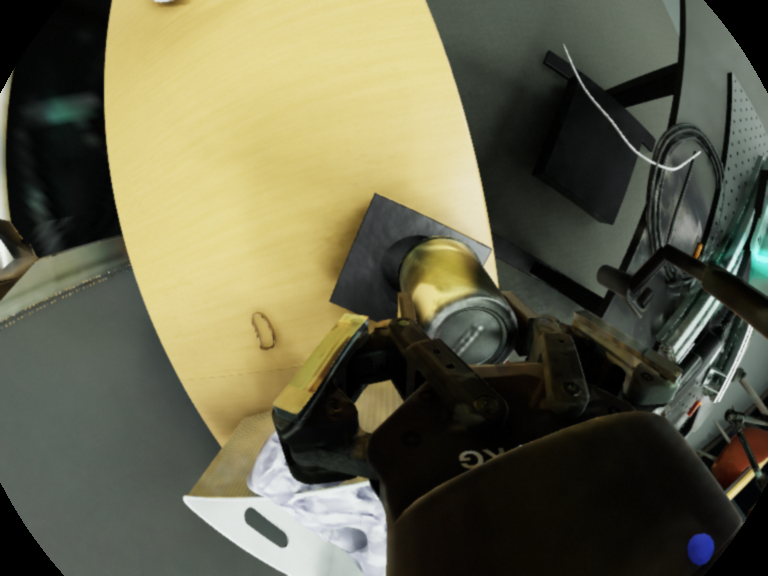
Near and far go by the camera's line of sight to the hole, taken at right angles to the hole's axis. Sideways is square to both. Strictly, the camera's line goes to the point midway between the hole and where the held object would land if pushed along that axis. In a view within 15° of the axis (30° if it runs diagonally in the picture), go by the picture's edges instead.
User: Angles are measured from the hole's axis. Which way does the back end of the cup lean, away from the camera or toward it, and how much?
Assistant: Away from the camera, 3 degrees.
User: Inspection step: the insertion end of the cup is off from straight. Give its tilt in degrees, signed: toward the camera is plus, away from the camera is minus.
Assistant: 3°
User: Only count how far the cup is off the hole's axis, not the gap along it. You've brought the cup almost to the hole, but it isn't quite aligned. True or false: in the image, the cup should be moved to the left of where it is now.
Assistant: True
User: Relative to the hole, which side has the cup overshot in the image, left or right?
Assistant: Right
